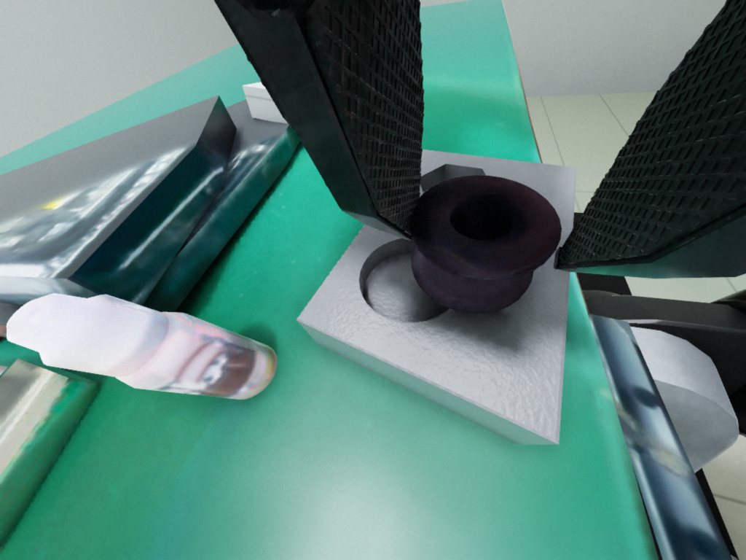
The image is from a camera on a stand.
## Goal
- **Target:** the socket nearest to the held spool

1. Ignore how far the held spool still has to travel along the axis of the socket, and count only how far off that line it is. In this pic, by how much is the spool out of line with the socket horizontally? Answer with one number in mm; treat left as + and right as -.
-17.4 mm
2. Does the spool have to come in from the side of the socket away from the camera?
No
